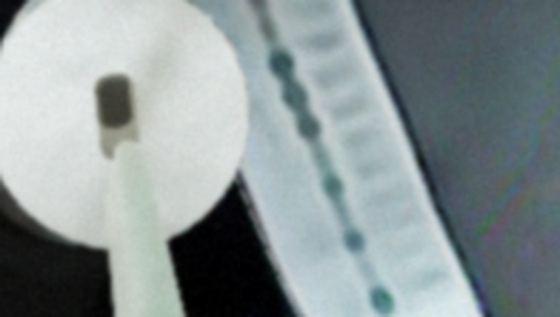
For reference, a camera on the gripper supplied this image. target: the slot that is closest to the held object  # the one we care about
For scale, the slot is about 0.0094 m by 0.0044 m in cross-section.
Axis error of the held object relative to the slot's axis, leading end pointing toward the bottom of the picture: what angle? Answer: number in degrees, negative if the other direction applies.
-1
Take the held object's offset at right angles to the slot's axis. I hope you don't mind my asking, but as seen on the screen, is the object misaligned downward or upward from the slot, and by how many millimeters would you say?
Downward, 3.4 mm
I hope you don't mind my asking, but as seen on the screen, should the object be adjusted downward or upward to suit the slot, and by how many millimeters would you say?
Upward, 3.4 mm
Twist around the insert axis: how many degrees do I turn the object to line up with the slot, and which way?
16°, counterclockwise
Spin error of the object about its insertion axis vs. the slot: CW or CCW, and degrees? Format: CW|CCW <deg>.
CW 16
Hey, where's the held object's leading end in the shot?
(124, 182)
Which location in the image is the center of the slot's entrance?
(117, 117)
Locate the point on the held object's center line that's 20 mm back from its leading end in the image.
(131, 222)
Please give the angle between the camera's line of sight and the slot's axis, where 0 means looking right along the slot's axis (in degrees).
7
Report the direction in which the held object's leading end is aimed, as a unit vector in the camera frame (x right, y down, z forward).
[-0.03, -0.35, 0.93]
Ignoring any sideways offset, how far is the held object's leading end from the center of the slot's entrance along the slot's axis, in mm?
Unclear from nearly end-on: roughly 8 to 29 mm. A side view would settle it.
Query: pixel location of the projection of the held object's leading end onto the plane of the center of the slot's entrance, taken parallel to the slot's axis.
(118, 148)
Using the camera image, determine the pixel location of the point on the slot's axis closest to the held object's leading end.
(123, 147)
